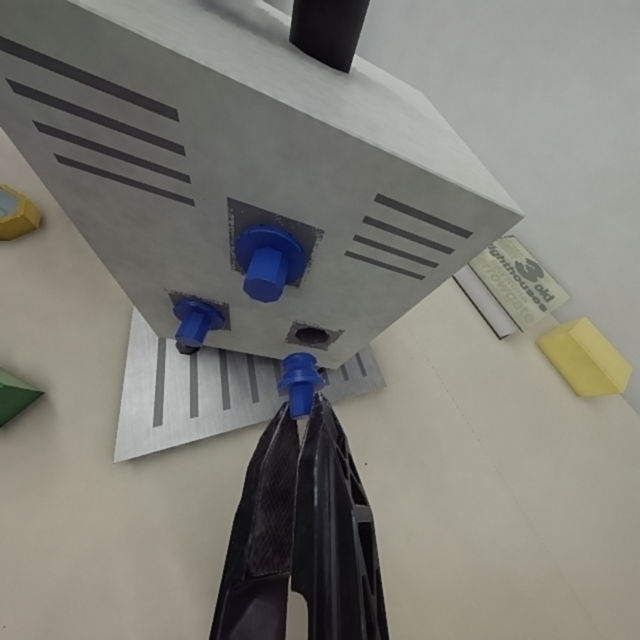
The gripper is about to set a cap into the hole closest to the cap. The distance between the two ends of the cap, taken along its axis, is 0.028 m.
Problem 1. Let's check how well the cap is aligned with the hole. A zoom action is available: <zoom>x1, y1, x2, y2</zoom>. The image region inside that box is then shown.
<zoom>230, 300, 370, 440</zoom>
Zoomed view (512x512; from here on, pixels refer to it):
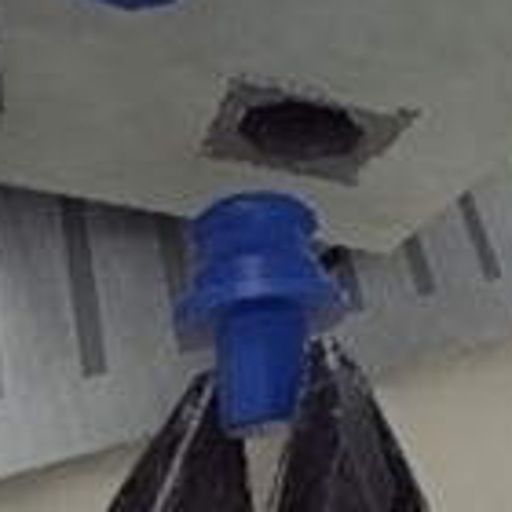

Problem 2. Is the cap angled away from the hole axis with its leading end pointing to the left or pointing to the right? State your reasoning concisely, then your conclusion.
Leading end at [252, 214]
20 mm back along its center line: [264, 360]
If it were straight, that would be at [233, 362]
The difference has a component of 30.7 px to the right
At about 7.92 px/mm, that's 30.7 / 7.92 = 3.9 mm
Its rear end leans asin(3.9 / 20) = 11° that way, so its leading end points to the left
Answer: left

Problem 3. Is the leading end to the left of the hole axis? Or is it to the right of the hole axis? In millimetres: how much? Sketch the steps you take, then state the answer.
Leading end at [252, 214], hole at [300, 136]
Gap along the axis ≈ 13.8 mm
Pushed straight in, it lands at [264, 128]
Its miss has a component of 36.5 px to the left
Scale that way ≈ 6.59 px/mm
Offset = 36.5 / 6.59 = 5.5 mm
Answer: left, 5.5 mm

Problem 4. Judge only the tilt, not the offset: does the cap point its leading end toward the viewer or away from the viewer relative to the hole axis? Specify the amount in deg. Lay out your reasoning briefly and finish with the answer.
If it were straight, the cap would be seen about 68° from end-on
It's seen about 66° from end-on
Its rear end leans 68 - 66 = 2° toward the viewer, so its leading end points away from the viewer
Answer: away, 2 deg

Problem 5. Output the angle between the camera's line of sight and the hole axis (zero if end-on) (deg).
62 deg

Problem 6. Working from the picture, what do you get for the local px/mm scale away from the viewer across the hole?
3.1
